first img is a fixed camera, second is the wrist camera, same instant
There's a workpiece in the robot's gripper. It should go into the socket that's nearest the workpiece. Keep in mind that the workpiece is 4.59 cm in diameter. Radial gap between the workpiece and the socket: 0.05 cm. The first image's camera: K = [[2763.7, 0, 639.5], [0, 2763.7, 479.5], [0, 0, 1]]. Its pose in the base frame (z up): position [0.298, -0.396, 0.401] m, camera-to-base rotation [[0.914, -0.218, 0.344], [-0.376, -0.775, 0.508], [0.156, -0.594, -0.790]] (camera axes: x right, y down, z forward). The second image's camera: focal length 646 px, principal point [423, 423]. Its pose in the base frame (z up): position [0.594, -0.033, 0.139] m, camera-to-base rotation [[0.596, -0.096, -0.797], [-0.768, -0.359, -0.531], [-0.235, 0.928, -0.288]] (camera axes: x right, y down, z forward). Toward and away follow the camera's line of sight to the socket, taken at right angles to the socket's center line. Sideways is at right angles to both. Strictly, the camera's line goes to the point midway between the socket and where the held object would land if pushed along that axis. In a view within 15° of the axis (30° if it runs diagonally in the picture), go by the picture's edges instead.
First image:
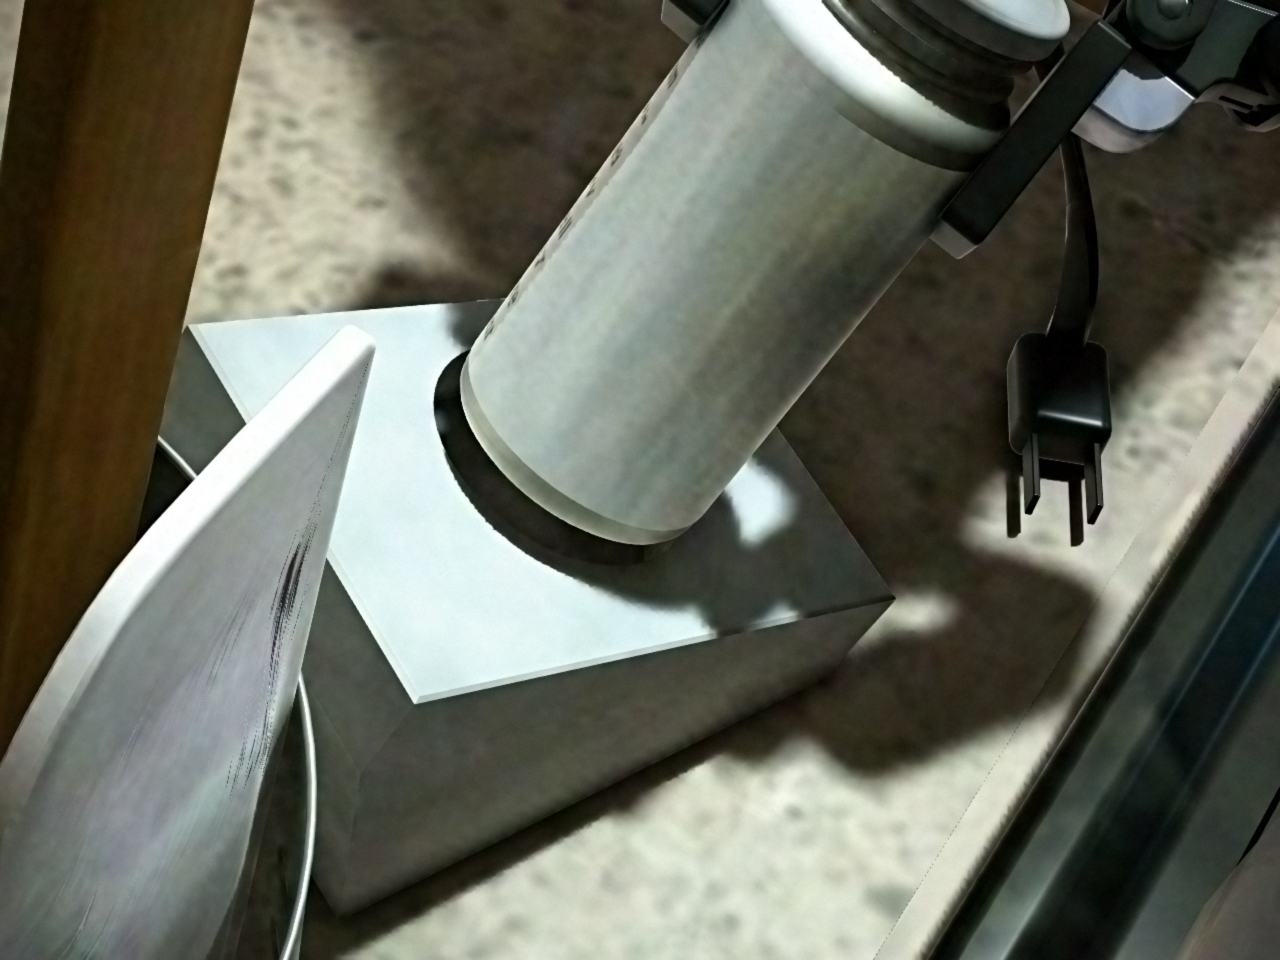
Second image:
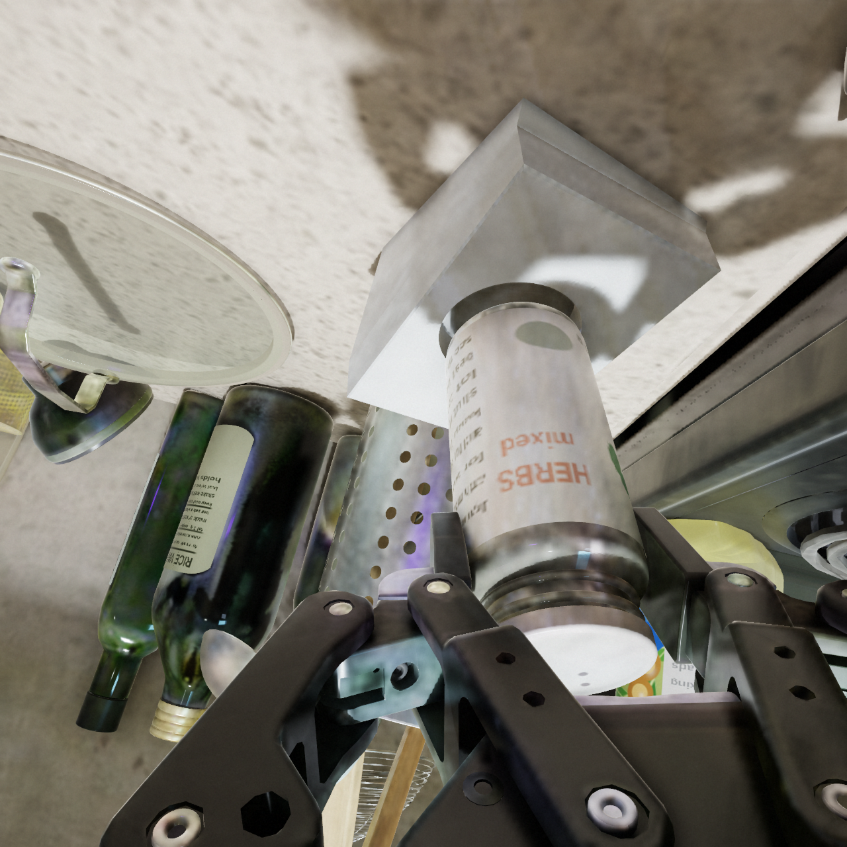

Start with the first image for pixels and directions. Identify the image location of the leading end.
[571, 451]

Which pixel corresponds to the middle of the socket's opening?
[561, 451]

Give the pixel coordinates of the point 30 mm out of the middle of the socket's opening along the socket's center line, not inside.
[654, 330]

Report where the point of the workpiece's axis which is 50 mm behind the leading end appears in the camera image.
[744, 225]

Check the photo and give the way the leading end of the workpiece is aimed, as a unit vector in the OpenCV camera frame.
[-0.54, 0.69, 0.49]

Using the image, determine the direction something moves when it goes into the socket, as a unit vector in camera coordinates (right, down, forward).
[-0.50, 0.63, 0.59]

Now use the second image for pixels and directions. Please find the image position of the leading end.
[513, 352]

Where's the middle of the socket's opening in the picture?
[509, 335]

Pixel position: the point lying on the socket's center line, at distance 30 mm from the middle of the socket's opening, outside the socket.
[518, 408]

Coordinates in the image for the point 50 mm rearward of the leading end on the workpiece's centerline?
[533, 470]

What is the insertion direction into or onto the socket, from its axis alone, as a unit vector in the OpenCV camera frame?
[-0.02, -0.82, 0.58]

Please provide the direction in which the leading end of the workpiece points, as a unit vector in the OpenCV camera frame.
[-0.02, -0.74, 0.67]

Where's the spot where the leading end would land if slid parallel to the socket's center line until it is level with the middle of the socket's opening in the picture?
[512, 343]

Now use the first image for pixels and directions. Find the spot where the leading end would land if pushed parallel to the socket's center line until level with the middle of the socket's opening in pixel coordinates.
[559, 467]

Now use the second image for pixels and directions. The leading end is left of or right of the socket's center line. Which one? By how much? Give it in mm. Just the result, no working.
right, 0.6 mm

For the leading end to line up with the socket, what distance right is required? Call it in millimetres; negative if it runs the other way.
-0.6

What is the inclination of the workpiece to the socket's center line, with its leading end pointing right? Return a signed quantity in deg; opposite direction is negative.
-1

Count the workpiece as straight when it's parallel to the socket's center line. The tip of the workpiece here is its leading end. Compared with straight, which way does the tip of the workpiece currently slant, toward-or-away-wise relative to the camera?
Away from the camera

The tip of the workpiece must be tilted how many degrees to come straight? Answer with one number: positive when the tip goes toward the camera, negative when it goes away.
+7°

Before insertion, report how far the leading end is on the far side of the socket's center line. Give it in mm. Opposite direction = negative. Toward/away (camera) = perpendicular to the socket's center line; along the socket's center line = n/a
3.8

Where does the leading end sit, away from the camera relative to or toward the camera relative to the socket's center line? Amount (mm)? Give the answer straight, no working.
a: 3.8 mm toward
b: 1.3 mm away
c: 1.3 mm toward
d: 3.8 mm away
d
